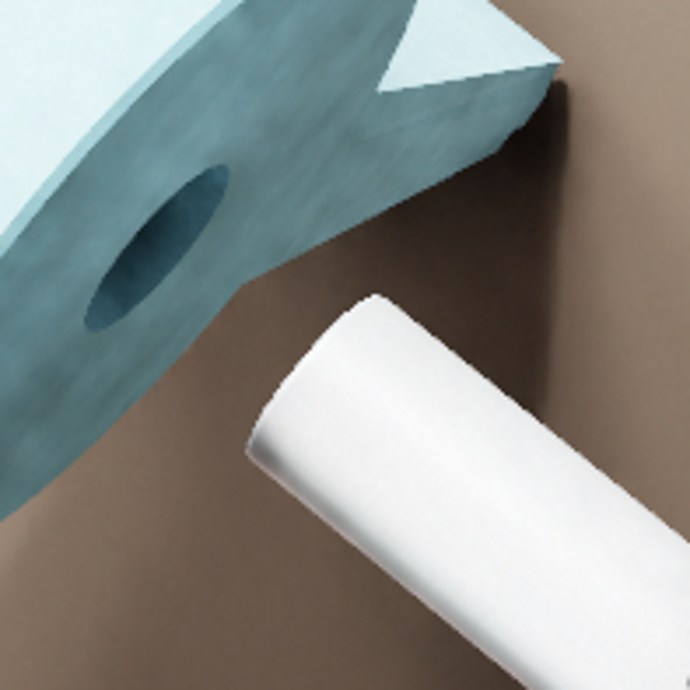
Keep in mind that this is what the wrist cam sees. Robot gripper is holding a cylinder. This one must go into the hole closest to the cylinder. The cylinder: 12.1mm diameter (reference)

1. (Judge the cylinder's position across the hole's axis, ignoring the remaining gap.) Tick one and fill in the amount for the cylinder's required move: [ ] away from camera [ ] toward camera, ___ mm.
Away from camera, 3 mm
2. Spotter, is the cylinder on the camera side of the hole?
Yes
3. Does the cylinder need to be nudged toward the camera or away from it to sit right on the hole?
Away from it
